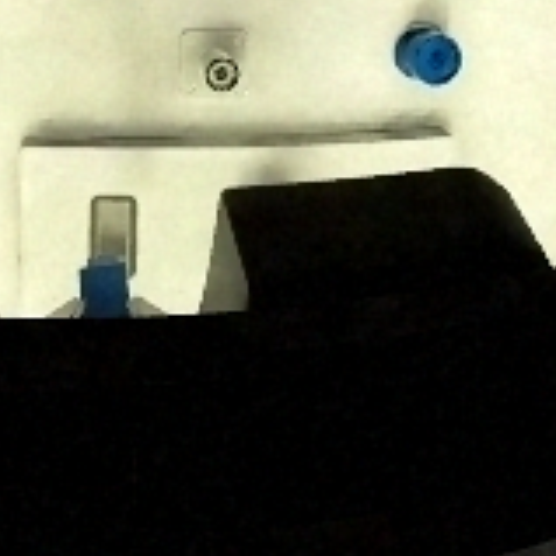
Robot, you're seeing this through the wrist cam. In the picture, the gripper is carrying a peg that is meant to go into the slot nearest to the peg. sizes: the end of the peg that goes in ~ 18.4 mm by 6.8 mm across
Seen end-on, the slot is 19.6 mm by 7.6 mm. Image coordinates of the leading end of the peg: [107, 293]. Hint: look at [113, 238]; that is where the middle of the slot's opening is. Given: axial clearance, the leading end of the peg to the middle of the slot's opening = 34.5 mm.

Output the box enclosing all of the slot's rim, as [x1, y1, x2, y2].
[98, 203, 128, 271]
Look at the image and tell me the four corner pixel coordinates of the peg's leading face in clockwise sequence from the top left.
[86, 257], [117, 254], [127, 328], [97, 332]
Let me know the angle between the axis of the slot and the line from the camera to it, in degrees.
22°
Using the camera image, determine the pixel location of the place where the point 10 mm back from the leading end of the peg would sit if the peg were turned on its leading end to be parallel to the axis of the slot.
[107, 314]
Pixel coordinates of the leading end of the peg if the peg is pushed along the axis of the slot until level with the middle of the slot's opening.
[106, 237]
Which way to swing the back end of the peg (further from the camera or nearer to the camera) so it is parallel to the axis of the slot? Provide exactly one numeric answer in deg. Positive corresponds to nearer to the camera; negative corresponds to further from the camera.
-4
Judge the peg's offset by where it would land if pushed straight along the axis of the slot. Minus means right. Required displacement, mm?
-1.7 mm
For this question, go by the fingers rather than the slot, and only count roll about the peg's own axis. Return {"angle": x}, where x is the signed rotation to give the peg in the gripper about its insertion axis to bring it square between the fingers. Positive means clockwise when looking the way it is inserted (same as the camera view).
{"angle": 6}
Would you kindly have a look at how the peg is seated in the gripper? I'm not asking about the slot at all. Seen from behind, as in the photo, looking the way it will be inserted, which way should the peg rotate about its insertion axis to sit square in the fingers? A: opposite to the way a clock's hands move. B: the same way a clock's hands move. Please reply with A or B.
B
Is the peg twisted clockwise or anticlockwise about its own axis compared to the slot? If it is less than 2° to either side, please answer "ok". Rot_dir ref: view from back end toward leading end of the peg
anticlockwise
